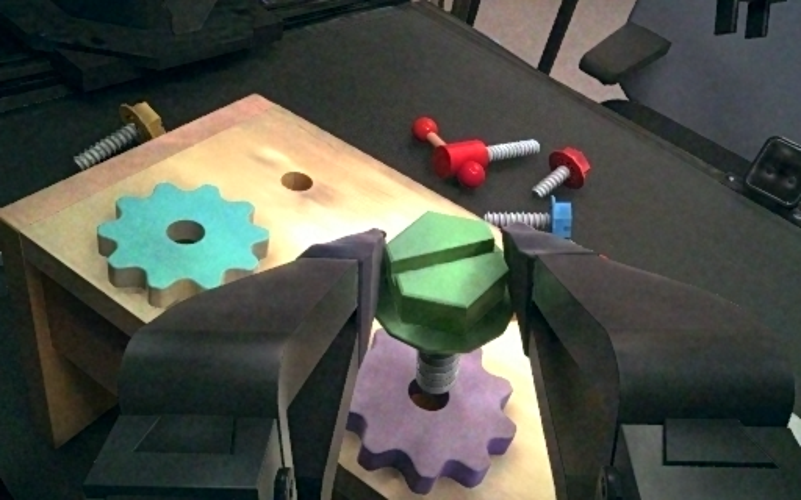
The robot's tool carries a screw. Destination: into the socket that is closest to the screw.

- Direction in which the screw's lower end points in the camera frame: [0.01, 0.60, 0.80]
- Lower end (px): [434, 378]
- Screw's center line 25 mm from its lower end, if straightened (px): [458, 318]
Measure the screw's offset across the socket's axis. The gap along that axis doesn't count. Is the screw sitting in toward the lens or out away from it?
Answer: out
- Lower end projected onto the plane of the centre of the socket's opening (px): [431, 386]
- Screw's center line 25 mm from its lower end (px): [438, 333]
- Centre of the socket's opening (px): [428, 392]
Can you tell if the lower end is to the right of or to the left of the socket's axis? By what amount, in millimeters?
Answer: 0.0 mm
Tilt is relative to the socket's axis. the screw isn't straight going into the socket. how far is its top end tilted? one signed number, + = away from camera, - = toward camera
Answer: -15°
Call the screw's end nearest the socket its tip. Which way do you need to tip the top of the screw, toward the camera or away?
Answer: away
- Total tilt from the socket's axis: 17°
